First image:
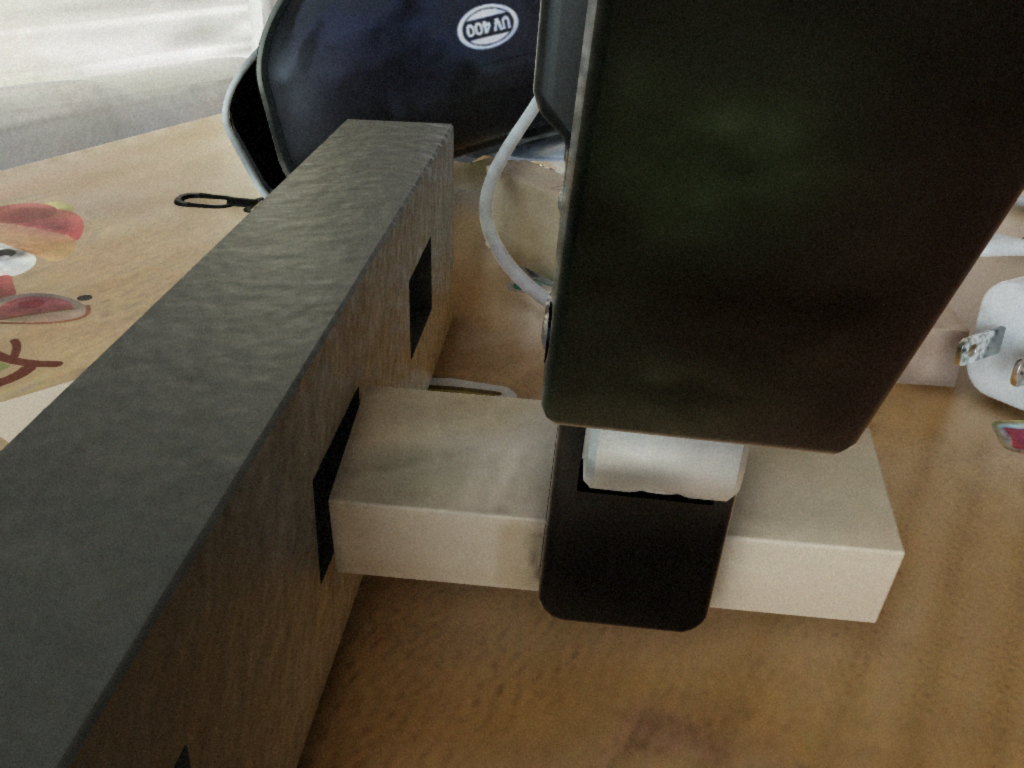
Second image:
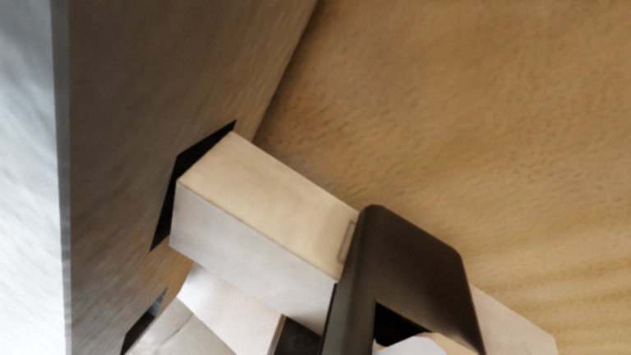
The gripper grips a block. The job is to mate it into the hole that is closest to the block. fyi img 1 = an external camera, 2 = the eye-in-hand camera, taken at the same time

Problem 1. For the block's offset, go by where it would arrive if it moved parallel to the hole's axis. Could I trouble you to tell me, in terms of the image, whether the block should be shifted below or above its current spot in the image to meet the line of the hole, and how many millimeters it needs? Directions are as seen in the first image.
Below, 0.7 mm

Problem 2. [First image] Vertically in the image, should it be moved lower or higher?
Lower

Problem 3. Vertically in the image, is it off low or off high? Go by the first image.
High
